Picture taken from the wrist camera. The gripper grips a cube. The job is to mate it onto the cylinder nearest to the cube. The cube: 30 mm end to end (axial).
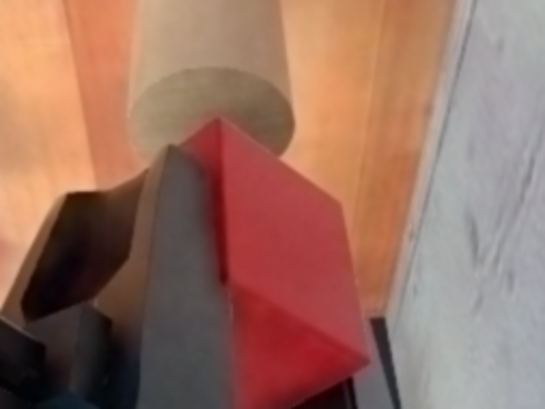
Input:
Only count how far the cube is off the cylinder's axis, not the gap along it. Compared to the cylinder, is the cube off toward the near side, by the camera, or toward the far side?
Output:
Toward the far side, 3.5 mm.

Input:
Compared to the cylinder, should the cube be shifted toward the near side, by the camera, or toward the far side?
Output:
Toward the near side, 3.5 mm.

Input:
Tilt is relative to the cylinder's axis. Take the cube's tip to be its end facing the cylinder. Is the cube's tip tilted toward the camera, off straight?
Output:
No.

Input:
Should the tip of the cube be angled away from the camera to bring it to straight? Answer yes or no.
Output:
no
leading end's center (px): [217, 205]
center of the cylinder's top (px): [211, 129]
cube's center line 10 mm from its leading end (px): [219, 253]
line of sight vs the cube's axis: 49.0°
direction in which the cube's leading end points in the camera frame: [-0.04, -0.67, 0.74]
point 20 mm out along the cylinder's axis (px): [213, 221]
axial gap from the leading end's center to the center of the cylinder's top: 14.0 mm
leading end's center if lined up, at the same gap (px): [212, 191]
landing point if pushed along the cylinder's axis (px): [215, 142]
